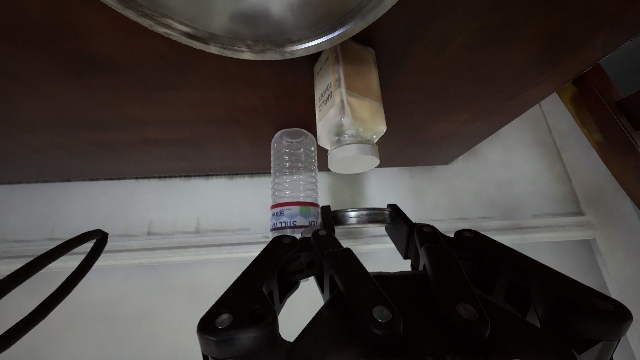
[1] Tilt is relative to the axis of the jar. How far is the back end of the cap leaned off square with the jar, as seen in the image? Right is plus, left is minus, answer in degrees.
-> -3°

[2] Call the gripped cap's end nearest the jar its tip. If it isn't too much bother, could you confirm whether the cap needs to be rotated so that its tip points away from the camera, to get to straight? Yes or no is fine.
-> Yes

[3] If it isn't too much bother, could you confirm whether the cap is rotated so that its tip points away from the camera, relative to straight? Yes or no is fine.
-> No

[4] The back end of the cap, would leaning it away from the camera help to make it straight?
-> No
